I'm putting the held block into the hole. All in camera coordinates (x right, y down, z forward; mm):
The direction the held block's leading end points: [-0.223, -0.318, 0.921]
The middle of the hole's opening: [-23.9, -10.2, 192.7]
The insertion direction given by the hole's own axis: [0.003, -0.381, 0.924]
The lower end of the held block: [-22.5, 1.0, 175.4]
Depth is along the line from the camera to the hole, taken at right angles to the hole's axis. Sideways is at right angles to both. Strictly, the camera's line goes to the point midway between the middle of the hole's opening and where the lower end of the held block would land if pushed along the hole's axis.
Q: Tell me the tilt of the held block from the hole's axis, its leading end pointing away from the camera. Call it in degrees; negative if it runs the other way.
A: 8
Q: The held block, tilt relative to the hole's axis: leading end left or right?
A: left
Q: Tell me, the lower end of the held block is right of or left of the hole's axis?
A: right
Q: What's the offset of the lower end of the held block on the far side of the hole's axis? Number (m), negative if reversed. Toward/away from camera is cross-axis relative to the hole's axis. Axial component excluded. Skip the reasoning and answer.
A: 0.0031
